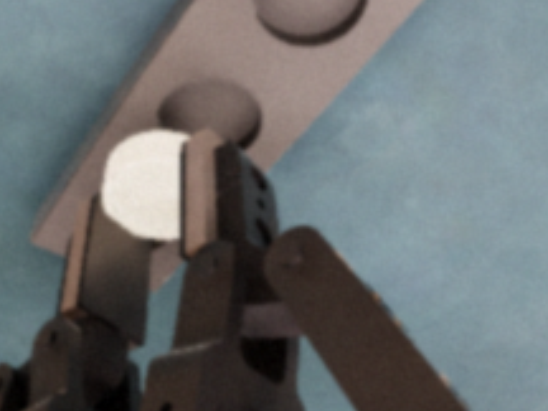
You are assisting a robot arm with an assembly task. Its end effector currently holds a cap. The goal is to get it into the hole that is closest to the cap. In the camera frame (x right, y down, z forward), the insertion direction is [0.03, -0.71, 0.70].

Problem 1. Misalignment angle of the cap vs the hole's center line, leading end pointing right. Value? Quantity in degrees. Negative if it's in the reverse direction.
1
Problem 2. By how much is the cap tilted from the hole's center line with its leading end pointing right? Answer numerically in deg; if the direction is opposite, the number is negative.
1
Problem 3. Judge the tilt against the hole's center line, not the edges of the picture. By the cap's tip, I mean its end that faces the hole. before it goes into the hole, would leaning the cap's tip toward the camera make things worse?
yes
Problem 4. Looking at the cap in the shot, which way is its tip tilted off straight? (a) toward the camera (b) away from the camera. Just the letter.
a
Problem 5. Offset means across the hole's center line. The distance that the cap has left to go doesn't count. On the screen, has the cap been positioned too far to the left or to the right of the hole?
It has been positioned too far to the left.
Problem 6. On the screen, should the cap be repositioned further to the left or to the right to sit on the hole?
It should be repositioned further to the right.
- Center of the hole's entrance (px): (209,121)
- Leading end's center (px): (162,170)
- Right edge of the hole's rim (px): (262,121)
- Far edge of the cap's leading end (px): (164,208)
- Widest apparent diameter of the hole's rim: 106 px
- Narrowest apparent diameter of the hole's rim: 85 px
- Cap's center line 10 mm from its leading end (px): (161,198)
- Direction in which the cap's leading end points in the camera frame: [0.03, -0.77, 0.64]
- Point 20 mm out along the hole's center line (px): (211,166)
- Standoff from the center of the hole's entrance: 21.8 mm
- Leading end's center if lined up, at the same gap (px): (212,170)
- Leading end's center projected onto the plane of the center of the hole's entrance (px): (163,121)
